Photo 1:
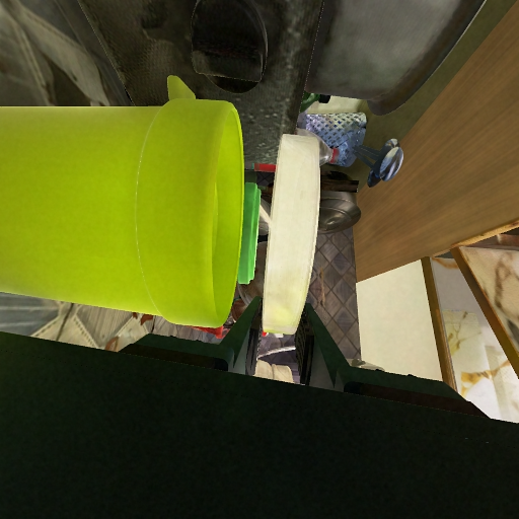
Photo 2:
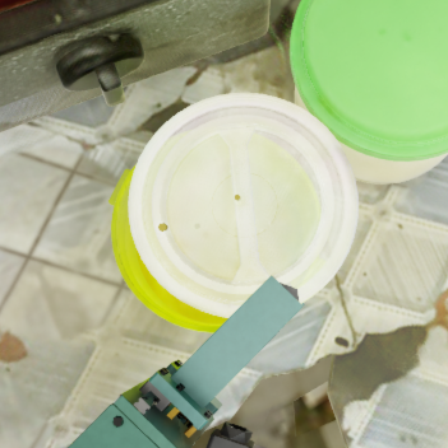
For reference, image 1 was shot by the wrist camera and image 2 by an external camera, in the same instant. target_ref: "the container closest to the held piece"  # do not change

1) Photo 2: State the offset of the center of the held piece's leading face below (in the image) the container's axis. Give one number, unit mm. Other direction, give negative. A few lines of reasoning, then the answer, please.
Leading end at (246, 206), container at (218, 226)
Gap along the axis ≈ 26.5 mm
Pushed straight on, it lands at (246, 213)
Its miss has a component of 14.2 px up in the image
Scale that way ≈ 1.67 px/mm
Offset = 14.2 / 1.67 = 8.5 mm
=> -8.5
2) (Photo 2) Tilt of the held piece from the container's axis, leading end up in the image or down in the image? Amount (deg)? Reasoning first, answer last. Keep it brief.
Leading end at (246, 206)
20 mm back along its center line: (243, 204)
If it were straight, that would be at (246, 201)
The difference has a component of 3.1 px down in the image
At about 1.78 px/mm, that's 3.1 / 1.78 = 1.7 mm
Its rear end leans asin(1.7 / 20) = 5° that way, so its leading end points up in the image
=> Up, 5°
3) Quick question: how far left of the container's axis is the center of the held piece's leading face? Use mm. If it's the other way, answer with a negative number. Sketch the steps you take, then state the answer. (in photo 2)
Leading end at (246, 206), container at (218, 226)
Gap along the axis ≈ 26.5 mm
Pushed straight on, it lands at (246, 213)
Its miss has a component of 27.6 px right
Scale that way ≈ 1.72 px/mm
Offset = 27.6 / 1.72 = 16.0 mm
=> -16.0
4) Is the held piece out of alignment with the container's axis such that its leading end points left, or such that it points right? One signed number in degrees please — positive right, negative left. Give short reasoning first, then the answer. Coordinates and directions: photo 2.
Leading end at (246, 206)
20 mm back along its center line: (243, 204)
If it were straight, that would be at (246, 201)
The difference has a component of 2.4 px left
At about 1.83 px/mm, that's 2.4 / 1.83 = 1.3 mm
Its rear end leans asin(1.3 / 20) = 4° that way, so its leading end points right
=> 4
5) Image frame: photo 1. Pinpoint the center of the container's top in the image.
(234, 225)
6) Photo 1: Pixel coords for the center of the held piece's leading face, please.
(273, 238)
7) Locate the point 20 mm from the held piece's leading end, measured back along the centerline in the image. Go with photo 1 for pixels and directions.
(301, 241)
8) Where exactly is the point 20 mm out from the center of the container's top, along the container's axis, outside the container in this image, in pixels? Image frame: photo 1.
(265, 228)
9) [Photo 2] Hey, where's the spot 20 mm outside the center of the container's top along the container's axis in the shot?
(217, 222)
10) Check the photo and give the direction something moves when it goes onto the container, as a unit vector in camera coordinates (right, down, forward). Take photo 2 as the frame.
[-0.16, 0.18, 0.97]
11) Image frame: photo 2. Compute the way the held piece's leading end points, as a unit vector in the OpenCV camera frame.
[-0.10, 0.10, 0.99]
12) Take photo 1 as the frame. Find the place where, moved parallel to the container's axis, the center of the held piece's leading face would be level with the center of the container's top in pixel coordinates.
(236, 235)
